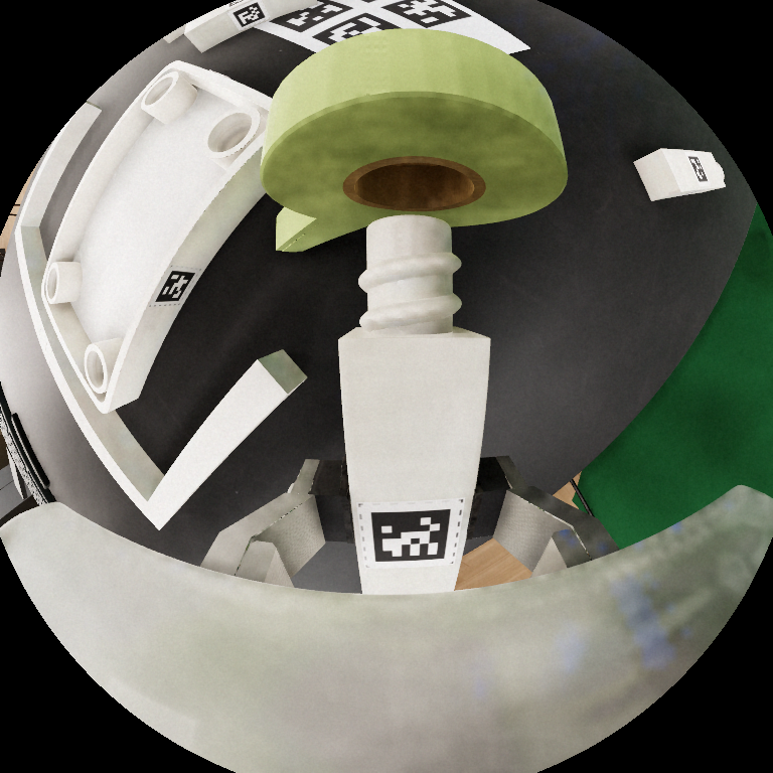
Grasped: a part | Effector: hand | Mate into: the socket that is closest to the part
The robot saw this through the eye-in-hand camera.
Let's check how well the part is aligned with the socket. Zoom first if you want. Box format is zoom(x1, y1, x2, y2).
zoom(190, 60, 660, 530)
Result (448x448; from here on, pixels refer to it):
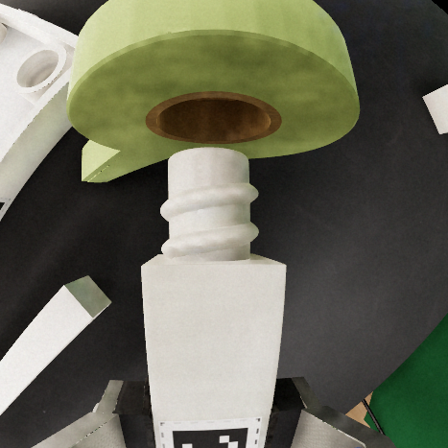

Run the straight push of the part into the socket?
Yes. It's lined up and straight, so guide it straight in.

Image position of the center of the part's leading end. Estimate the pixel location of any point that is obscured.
(208, 157)

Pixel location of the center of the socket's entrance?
(213, 123)

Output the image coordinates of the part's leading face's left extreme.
(168, 159)

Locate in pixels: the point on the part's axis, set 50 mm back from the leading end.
(209, 346)

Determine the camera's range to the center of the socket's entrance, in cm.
7.5 cm

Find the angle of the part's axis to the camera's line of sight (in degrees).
73.9°

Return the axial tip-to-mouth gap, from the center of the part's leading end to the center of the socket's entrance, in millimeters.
10 mm

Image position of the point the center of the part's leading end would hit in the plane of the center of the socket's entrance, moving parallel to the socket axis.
(207, 123)

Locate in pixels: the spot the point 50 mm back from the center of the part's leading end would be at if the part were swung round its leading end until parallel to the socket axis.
(207, 347)
